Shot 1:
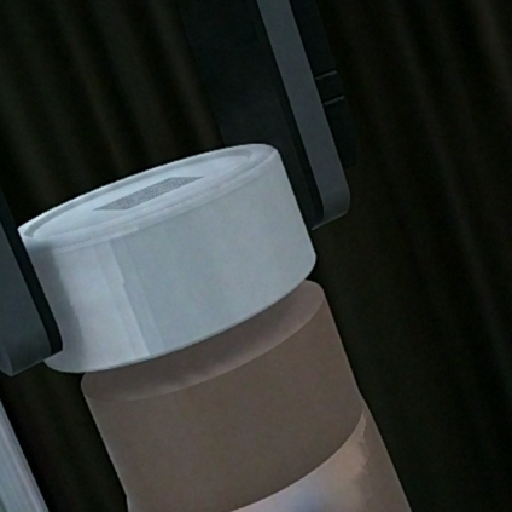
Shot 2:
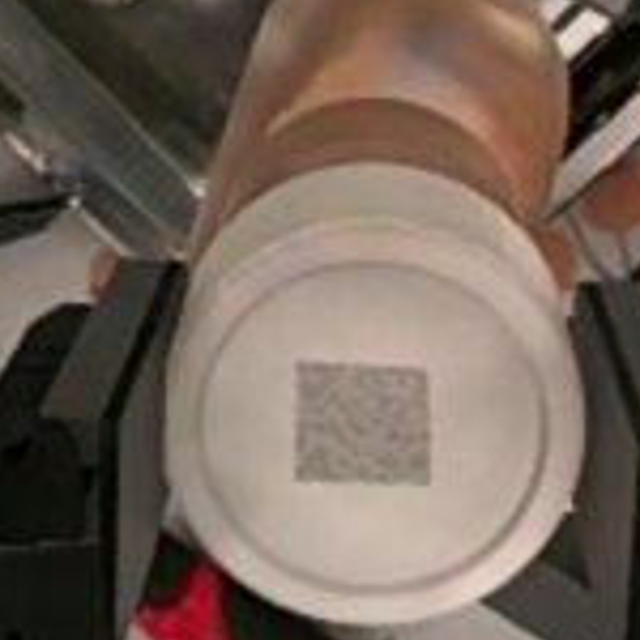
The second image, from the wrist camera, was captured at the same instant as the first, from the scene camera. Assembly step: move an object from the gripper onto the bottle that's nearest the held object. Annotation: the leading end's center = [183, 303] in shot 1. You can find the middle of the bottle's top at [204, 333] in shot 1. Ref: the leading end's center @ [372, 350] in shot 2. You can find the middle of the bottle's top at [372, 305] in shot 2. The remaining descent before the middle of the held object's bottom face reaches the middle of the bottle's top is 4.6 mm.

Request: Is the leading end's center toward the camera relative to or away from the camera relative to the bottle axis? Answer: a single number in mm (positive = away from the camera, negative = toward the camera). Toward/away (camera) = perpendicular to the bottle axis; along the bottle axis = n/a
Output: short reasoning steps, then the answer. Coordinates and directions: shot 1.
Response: Shot 1: leading end at [183, 303], bottle at [204, 333]
Shot 2: leading end at [372, 350], bottle at [372, 305]
Let g be the gap along the axis, d the offset away from shot 1's camera, and s the offset to the right in shot 1
s ≈ -1.2 mm
In shot 1 it looks 5.2 mm out along the axis: 0.95 g + 0.3 d = 5.2
In shot 2 it looks 4.7 mm out along the axis: 0.38 g + 0.85 d - 0.36 s = 4.7
Solving: g = 4.5 mm, d = 3.0 mm
Final answer: +3.0
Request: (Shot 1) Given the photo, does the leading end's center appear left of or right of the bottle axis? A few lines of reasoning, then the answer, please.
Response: Leading end at [183, 303], bottle at [204, 333]
Gap along the axis ≈ 4.6 mm
Pushed straight on, it lands at [194, 331]
Its miss has a component of 8.5 px left
Scale that way ≈ 6.98 px/mm
Offset = 8.5 / 6.98 = 1.2 mm
Final answer: left
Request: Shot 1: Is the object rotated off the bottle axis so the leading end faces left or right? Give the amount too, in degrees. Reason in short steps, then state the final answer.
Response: Leading end at [183, 303]
10 mm back along its center line: [159, 241]
If it were straight, that would be at [159, 241]
The difference has a component of 0.8 px right
At about 7.07 px/mm, that's 0.8 / 7.07 = 0.1 mm
Its rear end leans asin(0.1 / 10) = 1° that way, so its leading end points left
Final answer: left, 1°
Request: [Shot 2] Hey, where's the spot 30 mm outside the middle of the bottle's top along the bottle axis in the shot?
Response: [373, 437]
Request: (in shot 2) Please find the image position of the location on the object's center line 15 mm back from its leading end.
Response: [371, 417]
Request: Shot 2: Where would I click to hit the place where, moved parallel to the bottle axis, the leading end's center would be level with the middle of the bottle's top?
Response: [372, 332]
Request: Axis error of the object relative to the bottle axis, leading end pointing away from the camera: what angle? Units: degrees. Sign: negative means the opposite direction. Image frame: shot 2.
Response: 0
